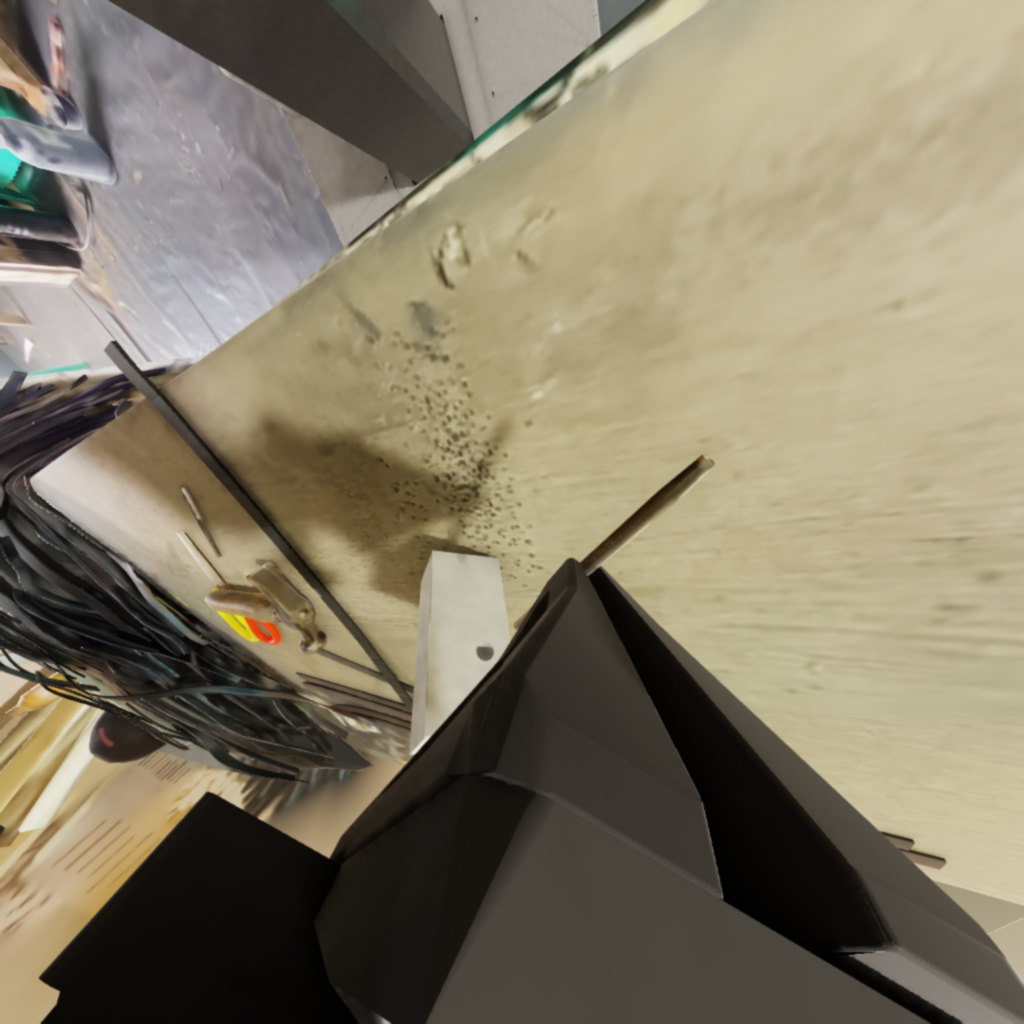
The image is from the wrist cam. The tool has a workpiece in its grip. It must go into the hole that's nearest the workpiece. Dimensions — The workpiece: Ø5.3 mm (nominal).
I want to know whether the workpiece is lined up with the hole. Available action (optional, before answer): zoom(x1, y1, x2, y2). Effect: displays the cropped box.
zoom(450, 600, 550, 700)
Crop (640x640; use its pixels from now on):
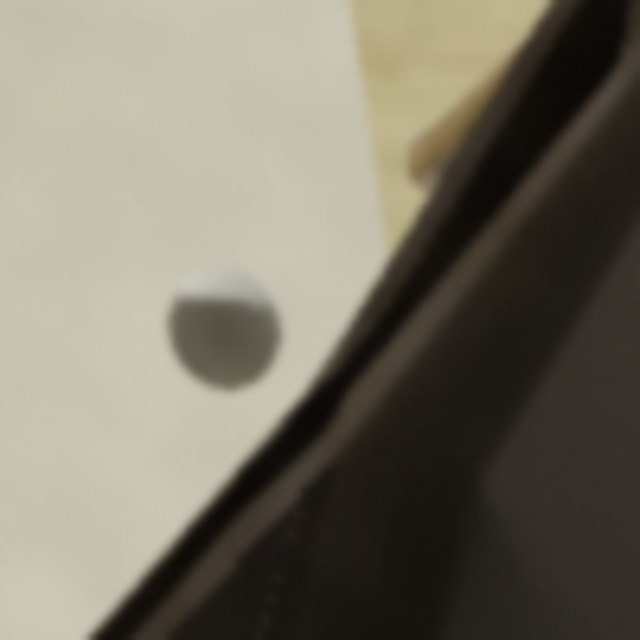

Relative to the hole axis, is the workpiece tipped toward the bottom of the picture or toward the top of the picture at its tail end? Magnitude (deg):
Unclear from this view: probably between 33 degrees up and 10 degrees down. A closer look or another angle would help.

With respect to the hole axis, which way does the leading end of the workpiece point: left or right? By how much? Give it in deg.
Can't tell exactly from this view: somewhere between 39 degrees left and 4 degrees right. I'd look again from closer, or from another side.

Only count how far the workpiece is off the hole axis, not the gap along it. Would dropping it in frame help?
No

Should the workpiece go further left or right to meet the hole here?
left

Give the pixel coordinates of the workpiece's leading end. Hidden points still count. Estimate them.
(436, 171)

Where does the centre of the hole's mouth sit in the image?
(224, 327)

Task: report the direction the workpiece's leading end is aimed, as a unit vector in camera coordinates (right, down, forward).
[-0.42, 0.63, 0.65]

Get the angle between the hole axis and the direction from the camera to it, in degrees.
28

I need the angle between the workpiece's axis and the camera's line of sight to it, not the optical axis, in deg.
34

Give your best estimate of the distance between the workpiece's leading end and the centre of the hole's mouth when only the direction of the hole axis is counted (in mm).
31.5

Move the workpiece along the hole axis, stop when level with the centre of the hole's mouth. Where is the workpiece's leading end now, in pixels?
(275, 353)
